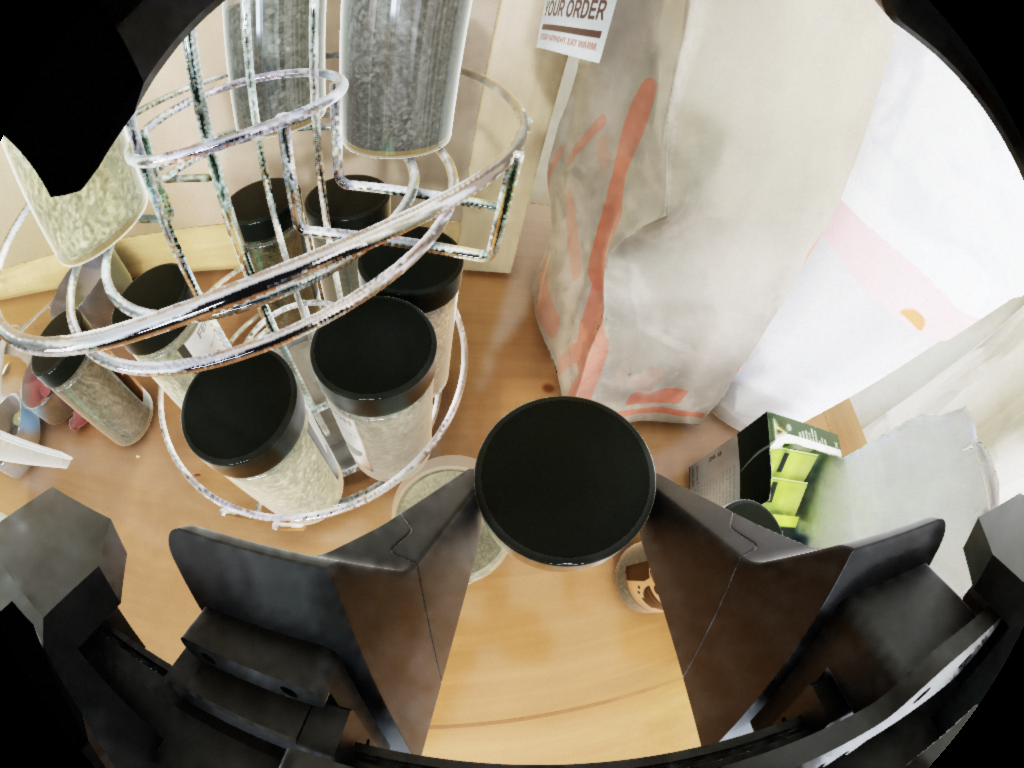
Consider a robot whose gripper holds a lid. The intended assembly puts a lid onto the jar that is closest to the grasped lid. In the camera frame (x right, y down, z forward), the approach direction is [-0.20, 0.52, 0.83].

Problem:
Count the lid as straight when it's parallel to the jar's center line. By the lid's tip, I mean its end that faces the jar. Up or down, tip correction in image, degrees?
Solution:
Up 3°

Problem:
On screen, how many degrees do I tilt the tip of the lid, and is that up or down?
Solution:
3°, up

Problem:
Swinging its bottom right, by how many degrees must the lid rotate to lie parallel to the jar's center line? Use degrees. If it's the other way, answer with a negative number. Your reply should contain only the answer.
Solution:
-13

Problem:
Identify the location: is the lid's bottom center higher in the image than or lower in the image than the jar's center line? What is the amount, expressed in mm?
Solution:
2.5 mm higher

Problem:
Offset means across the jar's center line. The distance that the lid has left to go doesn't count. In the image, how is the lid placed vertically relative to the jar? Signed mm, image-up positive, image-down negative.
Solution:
+2.5 mm

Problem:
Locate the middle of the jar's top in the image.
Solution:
[453, 522]

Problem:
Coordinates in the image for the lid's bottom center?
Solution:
[562, 489]

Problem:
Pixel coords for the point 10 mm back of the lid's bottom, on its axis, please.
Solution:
[566, 476]

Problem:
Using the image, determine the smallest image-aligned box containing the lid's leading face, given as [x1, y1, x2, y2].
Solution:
[478, 416, 643, 572]

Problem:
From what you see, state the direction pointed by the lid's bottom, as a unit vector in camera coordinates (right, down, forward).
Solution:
[0.02, 0.56, 0.83]

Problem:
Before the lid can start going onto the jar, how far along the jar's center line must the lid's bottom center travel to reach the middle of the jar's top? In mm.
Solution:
Can't tell exactly from nearly end-on: about 32 to 47 mm. A look from the side would help.

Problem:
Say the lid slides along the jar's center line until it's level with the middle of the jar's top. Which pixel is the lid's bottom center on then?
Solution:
[528, 519]

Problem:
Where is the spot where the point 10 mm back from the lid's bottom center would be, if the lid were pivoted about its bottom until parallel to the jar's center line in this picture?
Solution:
[575, 478]

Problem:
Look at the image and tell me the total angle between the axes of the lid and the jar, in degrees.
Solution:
13

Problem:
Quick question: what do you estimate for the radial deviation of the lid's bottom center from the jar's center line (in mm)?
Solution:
26.4
